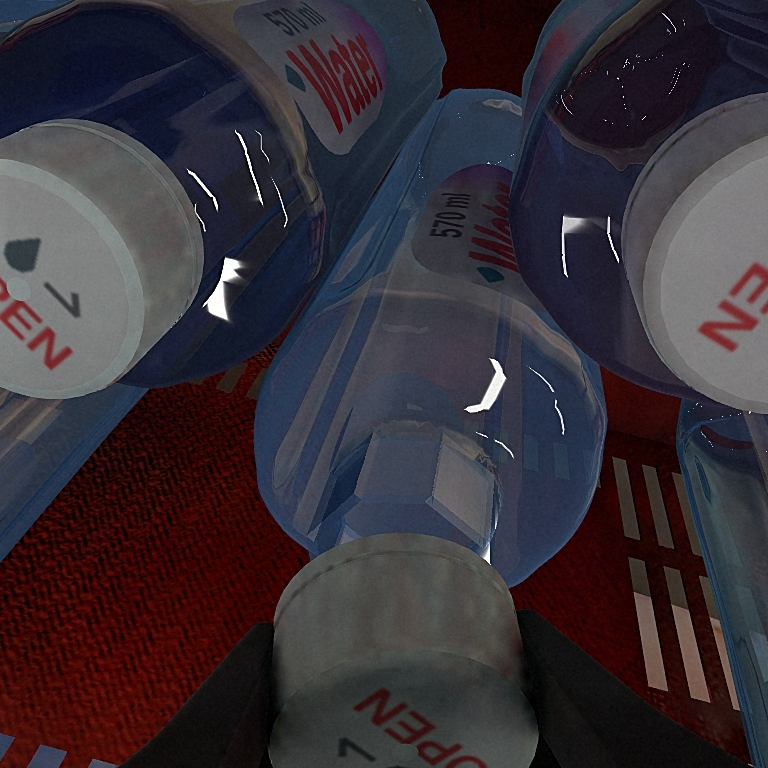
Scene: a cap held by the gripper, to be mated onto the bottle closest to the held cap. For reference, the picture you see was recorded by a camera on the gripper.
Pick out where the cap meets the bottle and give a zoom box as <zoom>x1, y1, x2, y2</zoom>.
<zoom>170, 348, 590, 768</zoom>
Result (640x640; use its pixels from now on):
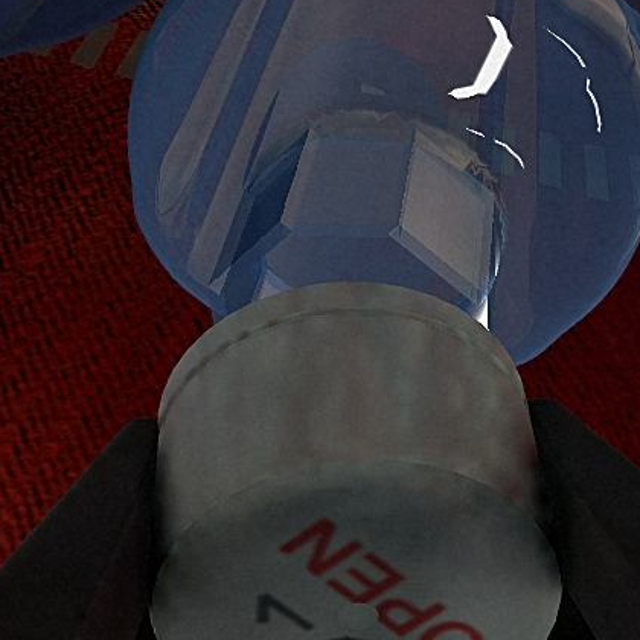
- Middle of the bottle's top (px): [348, 336]
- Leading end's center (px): [342, 423]
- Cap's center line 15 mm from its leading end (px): [354, 565]
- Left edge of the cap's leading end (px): [158, 410]
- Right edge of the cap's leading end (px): [520, 436]
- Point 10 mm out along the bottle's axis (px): [332, 416]
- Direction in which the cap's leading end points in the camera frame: [-0.05, -0.48, 0.88]
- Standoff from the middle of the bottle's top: 5.8 mm
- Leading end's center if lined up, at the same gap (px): [339, 381]
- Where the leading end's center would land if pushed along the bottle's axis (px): [351, 378]
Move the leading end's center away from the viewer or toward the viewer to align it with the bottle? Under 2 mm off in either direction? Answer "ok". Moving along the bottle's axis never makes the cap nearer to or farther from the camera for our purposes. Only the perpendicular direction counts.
Toward
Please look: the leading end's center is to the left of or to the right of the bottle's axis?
Right
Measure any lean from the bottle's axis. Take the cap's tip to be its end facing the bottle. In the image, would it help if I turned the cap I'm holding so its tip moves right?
Yes
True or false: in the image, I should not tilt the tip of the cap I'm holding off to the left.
True
